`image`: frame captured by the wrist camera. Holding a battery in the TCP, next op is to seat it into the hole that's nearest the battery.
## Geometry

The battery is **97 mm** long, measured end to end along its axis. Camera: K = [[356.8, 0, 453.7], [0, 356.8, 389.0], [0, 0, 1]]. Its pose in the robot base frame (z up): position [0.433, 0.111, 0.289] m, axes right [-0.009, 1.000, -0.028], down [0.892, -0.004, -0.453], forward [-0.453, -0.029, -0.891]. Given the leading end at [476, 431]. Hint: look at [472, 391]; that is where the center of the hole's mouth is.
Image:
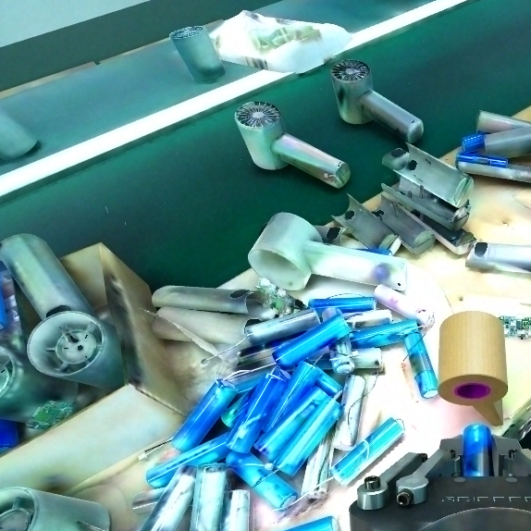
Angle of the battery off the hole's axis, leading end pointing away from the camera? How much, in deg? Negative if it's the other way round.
+15
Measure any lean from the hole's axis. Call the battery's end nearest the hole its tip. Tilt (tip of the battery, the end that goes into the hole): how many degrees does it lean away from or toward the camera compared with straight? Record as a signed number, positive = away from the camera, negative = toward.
15°
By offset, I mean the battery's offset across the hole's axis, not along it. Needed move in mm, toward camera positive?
-3.3 mm
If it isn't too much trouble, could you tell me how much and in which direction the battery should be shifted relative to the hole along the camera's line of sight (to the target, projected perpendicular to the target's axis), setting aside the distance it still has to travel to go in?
3.3 mm away from the camera
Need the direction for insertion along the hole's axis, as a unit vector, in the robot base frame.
[-1.00, 0.00, 0.00]
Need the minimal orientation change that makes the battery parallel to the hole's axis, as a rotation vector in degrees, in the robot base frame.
[0, 15, 0]
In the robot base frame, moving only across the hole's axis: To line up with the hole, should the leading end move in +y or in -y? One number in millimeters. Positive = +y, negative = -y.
-2.3
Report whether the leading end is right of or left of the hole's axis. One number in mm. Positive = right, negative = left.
+2.4
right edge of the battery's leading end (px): [490, 431]
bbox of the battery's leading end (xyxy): [462, 423, 490, 439]
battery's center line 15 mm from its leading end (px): [477, 451]
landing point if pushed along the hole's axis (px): [476, 389]
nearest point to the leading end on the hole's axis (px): [473, 433]
